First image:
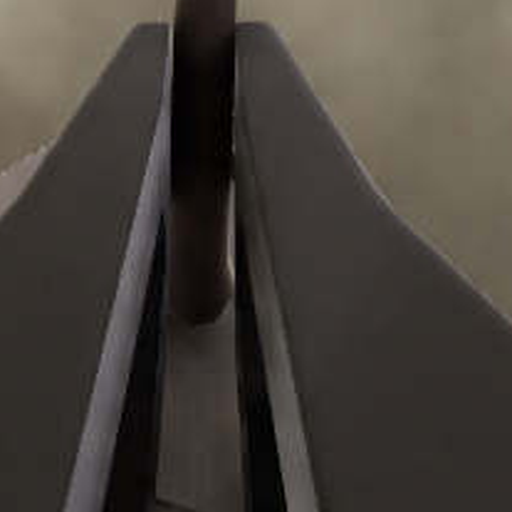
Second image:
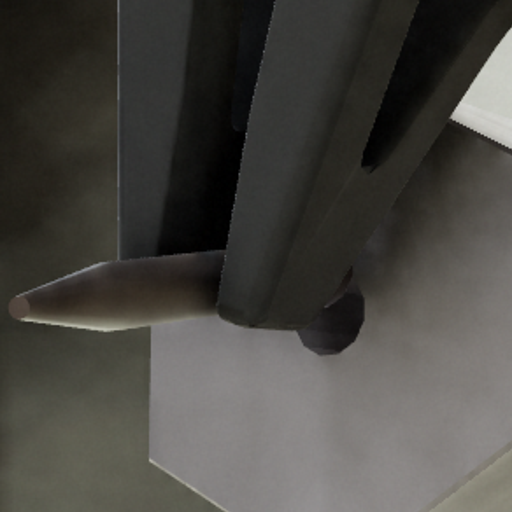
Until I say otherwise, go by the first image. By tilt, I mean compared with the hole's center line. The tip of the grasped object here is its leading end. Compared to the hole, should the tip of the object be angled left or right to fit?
Left.

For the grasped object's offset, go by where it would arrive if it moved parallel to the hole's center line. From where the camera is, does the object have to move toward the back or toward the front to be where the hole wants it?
back

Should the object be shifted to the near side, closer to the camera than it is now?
No

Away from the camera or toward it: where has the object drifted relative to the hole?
Toward it
